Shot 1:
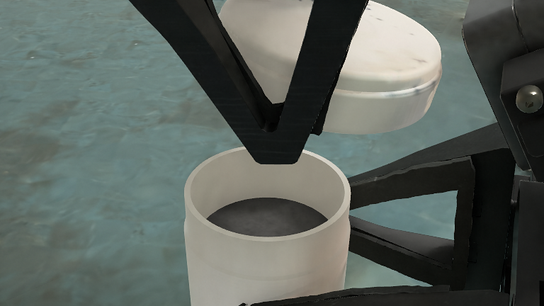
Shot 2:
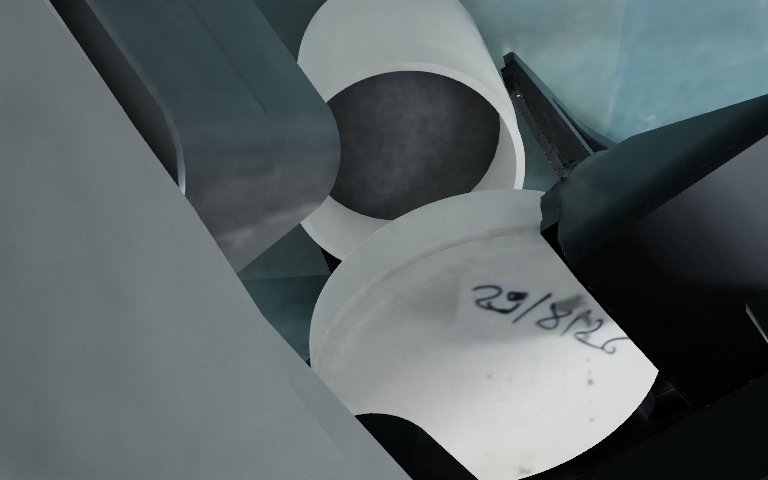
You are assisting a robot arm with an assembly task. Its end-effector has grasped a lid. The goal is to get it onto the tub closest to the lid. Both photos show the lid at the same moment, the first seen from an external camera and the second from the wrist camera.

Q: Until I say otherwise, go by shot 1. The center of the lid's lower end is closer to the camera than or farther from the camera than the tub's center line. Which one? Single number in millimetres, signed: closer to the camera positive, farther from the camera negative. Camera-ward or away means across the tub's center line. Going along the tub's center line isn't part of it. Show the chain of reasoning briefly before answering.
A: Shot 1: leading end at [320, 75], tub at [267, 187]
Shot 2: leading end at [476, 323], tub at [405, 176]
Let g be the gap along the axis, d the offset away from shot 1's camera, and s the offset to the right in shot 1
s ≈ 14.7 mm
In shot 1 it looks 31.5 mm out along the axis: 0.82 g + 0.57 d - 0.03 s = 31.5
In shot 2 it looks 28.9 mm out along the axis: 0.47 g - 0.62 d + 0.63 s = 28.9
Solving: g = 39.9 mm, d = -1.4 mm
Final answer: 1.4

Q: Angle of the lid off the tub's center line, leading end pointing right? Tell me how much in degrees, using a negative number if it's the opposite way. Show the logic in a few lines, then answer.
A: Leading end at [320, 75]
10 mm back along its center line: [327, 43]
If it were straight, that would be at [322, 42]
The difference has a component of 5.6 px right
At about 3.66 px/mm, that's 5.6 / 3.66 = 1.5 mm
Its rear end leans asin(1.5 / 10) = 9° that way, so its leading end points left
Final answer: -9

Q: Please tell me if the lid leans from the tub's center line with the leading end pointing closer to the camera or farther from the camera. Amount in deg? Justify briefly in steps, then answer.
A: If it were straight, the lid would be seen about 66° from end-on
It's seen about 65° from end-on
Its rear end leans 66 - 65 = 1° closer to the camera, so its leading end points farther from the camera
Final answer: Farther, 1°

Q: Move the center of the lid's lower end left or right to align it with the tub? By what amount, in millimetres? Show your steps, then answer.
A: Leading end at [320, 75], tub at [267, 187]
Gap along the axis ≈ 39.9 mm
Pushed straight on, it lands at [313, 191]
Its miss has a component of 46.1 px right
Scale that way ≈ 3.14 px/mm
Offset = 46.1 / 3.14 = 14.7 mm
Final answer: Left, 14.7 mm
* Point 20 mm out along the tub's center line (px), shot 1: [268, 132]
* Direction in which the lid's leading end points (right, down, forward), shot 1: [-0.16, 0.82, 0.54]
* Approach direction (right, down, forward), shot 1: [-0.01, 0.85, 0.53]
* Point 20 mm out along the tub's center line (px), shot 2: [412, 223]
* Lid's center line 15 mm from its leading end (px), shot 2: [496, 384]
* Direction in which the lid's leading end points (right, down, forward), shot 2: [-0.15, -0.62, 0.77]
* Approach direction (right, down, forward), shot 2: [-0.04, -0.54, 0.84]
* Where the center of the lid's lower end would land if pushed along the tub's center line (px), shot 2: [452, 214]

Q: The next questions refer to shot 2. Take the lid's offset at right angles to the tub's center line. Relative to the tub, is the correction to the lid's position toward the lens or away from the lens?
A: Toward the lens

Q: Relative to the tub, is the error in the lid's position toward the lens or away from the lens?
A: Away from the lens
